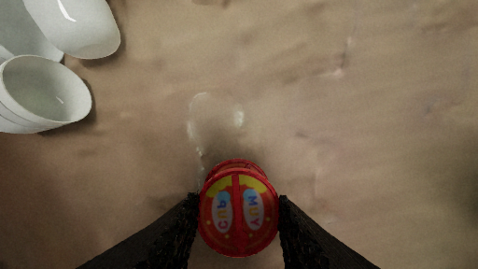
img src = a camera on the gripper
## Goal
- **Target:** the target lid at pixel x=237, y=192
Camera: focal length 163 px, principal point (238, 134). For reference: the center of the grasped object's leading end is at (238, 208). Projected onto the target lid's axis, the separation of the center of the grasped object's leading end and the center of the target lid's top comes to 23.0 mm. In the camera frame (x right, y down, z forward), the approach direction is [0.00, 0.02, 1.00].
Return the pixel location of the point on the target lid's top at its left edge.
(203, 191)
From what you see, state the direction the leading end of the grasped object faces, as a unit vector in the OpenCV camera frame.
[0.00, 0.04, 1.00]
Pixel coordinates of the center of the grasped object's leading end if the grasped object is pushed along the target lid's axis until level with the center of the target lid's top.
(238, 195)
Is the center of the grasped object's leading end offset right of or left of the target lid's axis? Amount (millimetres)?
1 mm right
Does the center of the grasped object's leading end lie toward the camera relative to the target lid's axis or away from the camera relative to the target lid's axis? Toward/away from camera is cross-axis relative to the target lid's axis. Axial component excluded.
Away
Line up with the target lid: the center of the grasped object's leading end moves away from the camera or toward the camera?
Toward
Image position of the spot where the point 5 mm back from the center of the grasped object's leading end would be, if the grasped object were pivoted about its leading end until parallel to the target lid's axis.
(238, 212)
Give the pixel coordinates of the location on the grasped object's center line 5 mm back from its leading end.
(238, 212)
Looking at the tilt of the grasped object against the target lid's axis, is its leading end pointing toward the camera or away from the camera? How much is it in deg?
1 deg away
